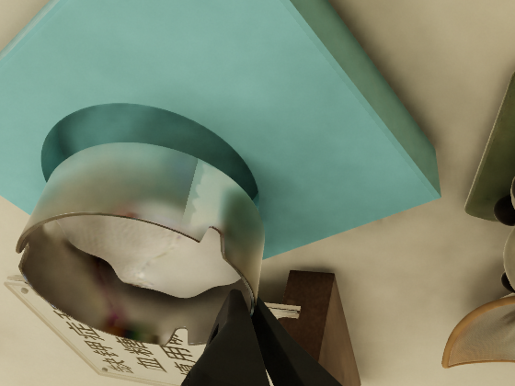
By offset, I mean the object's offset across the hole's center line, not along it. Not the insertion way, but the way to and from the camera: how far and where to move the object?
2.0 mm closer to the camera

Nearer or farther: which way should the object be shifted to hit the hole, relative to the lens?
Nearer

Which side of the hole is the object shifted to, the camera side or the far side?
The far side, 2.0 mm.

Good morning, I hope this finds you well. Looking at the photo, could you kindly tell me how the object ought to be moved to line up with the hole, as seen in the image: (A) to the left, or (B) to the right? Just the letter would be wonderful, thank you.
A
